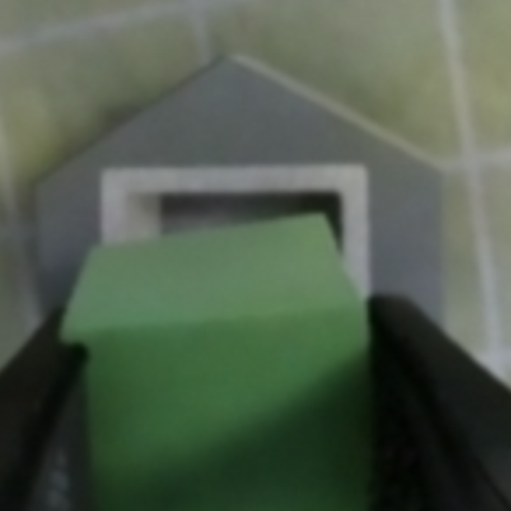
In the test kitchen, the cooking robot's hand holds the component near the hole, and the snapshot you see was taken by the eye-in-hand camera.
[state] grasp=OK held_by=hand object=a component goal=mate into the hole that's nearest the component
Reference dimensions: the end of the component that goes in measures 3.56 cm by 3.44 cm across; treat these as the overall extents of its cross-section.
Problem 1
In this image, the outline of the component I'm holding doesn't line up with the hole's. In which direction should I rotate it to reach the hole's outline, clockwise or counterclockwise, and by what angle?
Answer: Clockwise, 5°.
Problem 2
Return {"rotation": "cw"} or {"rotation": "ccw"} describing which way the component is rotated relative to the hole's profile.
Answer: {"rotation": "ccw"}
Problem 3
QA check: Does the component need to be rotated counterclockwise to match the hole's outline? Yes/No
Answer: No
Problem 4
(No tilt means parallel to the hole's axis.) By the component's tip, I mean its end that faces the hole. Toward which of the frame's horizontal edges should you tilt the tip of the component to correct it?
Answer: Toward the bottom edge
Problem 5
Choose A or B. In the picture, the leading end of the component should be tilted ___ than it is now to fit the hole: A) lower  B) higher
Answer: A
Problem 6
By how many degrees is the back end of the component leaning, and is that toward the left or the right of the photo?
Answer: 14°, toward the right.
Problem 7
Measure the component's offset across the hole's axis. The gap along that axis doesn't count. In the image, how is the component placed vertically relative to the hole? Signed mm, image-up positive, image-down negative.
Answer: -1.8 mm
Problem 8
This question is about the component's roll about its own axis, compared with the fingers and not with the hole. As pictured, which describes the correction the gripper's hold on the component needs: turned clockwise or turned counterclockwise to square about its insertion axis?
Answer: It needs to be turned clockwise.
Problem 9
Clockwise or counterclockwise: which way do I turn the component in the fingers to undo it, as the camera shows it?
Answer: clockwise
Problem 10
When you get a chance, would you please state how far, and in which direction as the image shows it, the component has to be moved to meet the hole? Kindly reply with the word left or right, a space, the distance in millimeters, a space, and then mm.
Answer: left 1.5 mm
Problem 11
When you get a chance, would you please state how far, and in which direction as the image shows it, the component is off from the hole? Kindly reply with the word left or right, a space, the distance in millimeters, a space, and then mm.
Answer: right 1.5 mm
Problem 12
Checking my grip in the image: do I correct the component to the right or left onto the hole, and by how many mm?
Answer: Left, 1.5 mm
